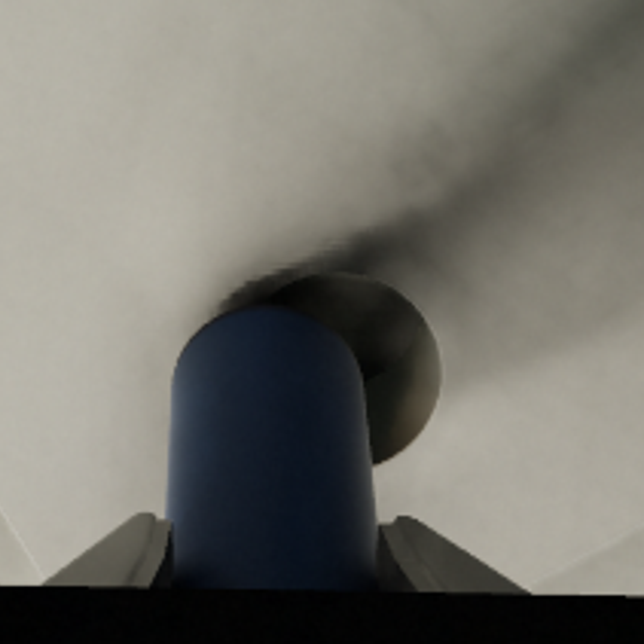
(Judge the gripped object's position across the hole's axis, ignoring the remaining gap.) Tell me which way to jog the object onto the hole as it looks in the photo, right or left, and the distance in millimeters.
Right, 5.9 millimeters

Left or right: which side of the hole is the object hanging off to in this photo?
left

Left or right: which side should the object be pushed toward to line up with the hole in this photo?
right

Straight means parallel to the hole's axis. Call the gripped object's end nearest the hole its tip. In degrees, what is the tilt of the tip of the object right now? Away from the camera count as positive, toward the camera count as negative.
-4°
